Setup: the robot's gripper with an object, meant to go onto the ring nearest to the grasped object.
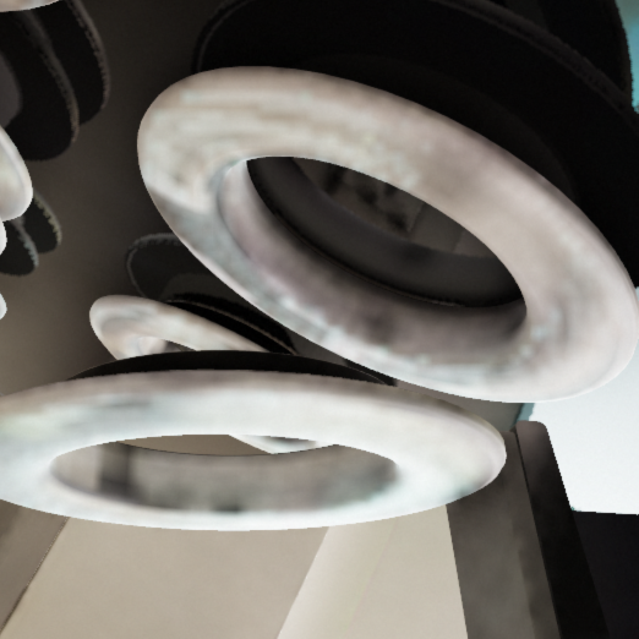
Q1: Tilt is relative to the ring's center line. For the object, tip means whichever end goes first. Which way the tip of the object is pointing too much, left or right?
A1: It points too much to the left.
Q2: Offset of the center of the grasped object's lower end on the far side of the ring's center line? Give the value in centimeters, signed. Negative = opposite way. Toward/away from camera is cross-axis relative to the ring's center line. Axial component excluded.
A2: +0.77
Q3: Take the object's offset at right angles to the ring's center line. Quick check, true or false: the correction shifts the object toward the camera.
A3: True
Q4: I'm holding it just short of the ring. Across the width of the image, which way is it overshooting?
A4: To the left.
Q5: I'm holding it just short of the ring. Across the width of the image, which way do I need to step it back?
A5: To the right.
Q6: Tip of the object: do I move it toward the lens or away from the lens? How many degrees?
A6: Toward the lens, 4°
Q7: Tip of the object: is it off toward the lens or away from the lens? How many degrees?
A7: Away from the lens, 4°
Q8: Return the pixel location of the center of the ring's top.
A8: [358, 274]
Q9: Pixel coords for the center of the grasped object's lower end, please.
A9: [226, 411]
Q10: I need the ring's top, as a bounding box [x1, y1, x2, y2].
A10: [136, 94, 620, 408]
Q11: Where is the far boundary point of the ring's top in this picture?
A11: [313, 349]
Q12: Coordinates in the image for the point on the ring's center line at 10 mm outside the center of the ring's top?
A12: [324, 340]
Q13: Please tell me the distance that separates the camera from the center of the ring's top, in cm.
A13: 11.6 cm
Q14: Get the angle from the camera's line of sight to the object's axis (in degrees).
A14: 73°
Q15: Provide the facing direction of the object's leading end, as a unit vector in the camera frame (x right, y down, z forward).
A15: [0.01, -0.89, 0.45]
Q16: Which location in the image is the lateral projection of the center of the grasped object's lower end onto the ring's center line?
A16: [282, 423]
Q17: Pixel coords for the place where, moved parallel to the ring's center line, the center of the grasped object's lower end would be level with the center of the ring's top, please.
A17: [300, 272]
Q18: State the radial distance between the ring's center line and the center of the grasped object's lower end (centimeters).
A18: 1.02 cm
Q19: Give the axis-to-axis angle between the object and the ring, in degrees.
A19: 27°
